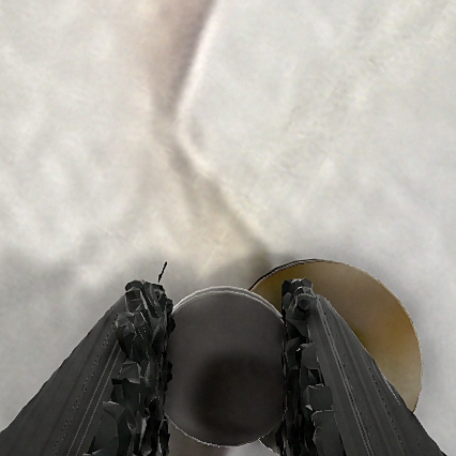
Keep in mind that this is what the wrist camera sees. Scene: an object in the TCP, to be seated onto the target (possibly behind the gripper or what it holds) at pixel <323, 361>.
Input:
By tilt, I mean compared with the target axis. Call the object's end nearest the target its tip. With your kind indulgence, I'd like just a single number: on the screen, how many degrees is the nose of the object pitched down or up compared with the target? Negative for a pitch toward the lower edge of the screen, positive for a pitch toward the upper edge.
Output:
+7°
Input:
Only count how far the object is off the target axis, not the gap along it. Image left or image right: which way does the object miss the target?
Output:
Image left
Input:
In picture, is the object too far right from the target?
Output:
No
